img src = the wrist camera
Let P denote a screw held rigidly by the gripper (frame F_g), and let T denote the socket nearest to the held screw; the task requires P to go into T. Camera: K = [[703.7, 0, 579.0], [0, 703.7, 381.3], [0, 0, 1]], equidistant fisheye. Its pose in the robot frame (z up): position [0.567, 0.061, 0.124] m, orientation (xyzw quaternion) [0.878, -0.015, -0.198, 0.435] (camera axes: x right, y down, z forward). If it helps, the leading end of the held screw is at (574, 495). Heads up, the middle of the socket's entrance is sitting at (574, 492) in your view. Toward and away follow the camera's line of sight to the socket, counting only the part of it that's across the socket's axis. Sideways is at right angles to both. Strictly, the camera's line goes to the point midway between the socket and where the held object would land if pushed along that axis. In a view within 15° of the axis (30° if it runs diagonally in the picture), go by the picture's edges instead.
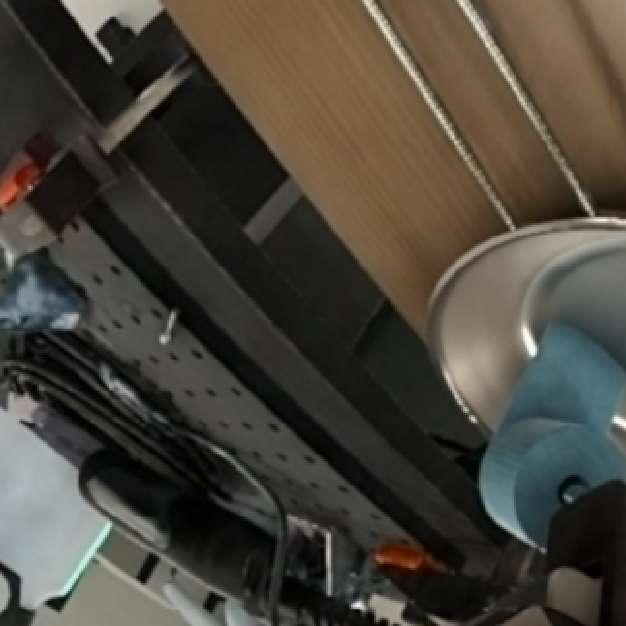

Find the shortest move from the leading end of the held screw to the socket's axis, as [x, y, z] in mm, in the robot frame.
[1.3, -1.1, -1.0]
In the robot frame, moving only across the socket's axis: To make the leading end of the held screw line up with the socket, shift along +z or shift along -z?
-z
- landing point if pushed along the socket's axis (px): (566, 492)
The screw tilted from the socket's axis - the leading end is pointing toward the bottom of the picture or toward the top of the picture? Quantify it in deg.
Hard to tell from this view: somewhere between 26.0° up and 16.0° down. I'd look again from closer, or from another side.
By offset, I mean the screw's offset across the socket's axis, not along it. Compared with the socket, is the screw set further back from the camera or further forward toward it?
Further forward
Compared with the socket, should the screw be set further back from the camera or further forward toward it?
Further back
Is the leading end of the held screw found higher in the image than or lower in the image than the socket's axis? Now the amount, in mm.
lower, 0.7 mm
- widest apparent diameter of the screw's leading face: 24 px
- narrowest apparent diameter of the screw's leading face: 21 px
